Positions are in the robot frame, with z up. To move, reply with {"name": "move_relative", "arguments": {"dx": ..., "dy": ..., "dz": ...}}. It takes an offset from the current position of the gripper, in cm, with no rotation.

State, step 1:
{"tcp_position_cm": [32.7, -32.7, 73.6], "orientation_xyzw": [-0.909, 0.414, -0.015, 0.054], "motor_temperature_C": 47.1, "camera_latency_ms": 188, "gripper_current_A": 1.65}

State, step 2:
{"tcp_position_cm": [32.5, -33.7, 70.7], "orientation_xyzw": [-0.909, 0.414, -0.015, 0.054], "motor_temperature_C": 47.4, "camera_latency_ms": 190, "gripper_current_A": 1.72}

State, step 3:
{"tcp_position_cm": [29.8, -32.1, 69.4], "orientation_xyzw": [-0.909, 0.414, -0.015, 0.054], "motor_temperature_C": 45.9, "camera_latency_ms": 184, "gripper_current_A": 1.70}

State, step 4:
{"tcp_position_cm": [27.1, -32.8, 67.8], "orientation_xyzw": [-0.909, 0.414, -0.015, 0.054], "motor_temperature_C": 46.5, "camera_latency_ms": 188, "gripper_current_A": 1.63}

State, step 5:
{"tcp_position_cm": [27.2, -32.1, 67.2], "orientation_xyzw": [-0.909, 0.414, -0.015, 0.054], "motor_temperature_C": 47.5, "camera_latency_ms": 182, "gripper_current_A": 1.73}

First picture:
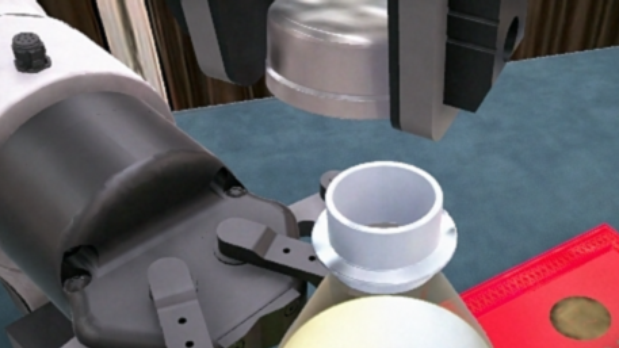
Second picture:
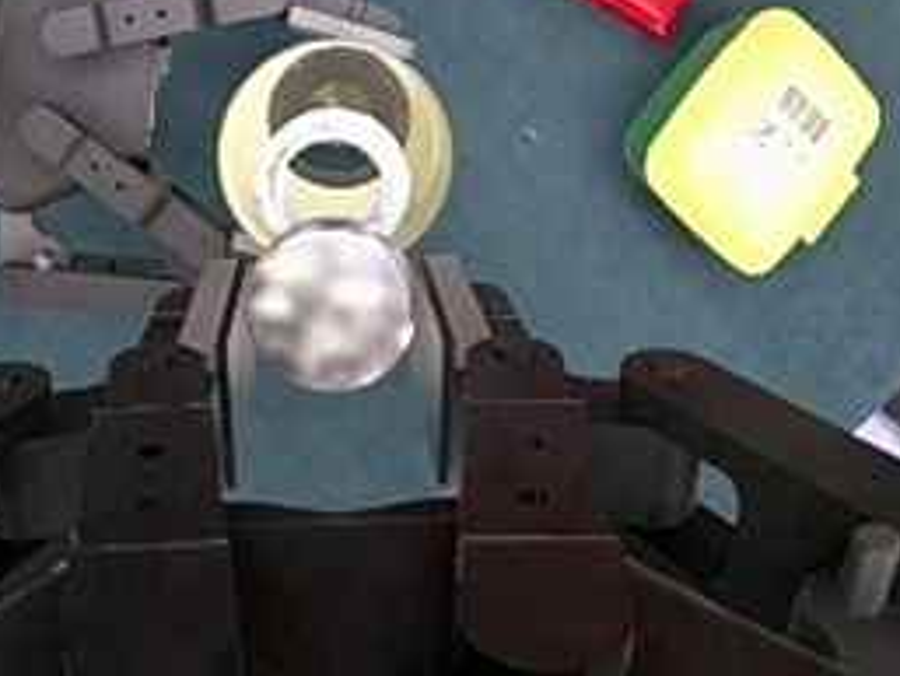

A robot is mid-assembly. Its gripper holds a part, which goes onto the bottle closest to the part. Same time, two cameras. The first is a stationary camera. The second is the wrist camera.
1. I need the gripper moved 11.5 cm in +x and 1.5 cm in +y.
{"name": "move_relative", "arguments": {"dx": 11.5, "dy": 1.5, "dz": 0.0}}

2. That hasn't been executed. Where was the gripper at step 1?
[32.7, -32.7, 73.6]

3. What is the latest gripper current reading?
1.73 A
